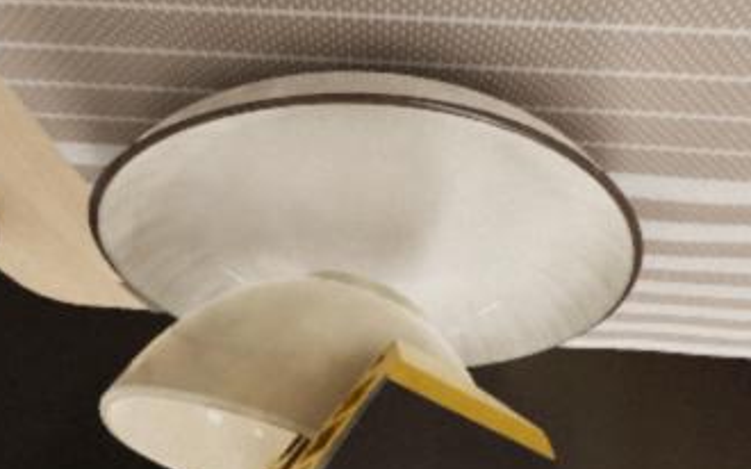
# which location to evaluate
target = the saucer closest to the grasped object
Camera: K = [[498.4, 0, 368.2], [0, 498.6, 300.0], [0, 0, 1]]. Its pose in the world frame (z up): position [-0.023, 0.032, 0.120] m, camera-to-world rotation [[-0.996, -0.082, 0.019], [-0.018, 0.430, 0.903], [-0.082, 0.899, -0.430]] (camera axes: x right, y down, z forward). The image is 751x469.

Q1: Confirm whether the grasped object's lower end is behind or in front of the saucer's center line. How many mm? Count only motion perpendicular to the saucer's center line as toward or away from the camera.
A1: 8.7 mm behind
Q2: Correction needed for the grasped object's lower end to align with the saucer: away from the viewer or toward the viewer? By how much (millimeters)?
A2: 8.7 mm toward
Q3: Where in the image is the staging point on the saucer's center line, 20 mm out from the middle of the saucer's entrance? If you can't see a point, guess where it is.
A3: (356, 341)
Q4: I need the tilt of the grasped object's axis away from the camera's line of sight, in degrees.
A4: 60
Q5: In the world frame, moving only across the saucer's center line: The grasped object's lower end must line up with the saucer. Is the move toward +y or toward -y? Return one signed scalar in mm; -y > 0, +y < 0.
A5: 8.7
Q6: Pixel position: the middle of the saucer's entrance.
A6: (361, 289)
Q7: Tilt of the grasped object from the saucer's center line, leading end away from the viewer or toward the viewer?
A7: Away
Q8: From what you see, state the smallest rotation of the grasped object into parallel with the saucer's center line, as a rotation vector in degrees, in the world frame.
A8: [-8, -13, 0]
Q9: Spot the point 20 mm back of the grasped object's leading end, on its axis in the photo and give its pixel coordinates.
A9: (343, 363)
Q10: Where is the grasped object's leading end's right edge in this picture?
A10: (434, 339)
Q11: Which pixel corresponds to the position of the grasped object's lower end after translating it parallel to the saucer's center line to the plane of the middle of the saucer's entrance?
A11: (362, 300)
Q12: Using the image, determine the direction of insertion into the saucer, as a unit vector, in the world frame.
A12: [0.00, 0.00, -1.00]
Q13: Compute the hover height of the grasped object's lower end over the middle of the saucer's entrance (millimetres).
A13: 7.0
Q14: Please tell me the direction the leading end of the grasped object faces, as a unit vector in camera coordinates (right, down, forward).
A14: [0.30, -0.79, 0.53]
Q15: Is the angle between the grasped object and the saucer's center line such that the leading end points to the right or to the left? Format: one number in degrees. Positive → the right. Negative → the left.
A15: 13
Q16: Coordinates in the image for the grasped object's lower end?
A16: (360, 317)
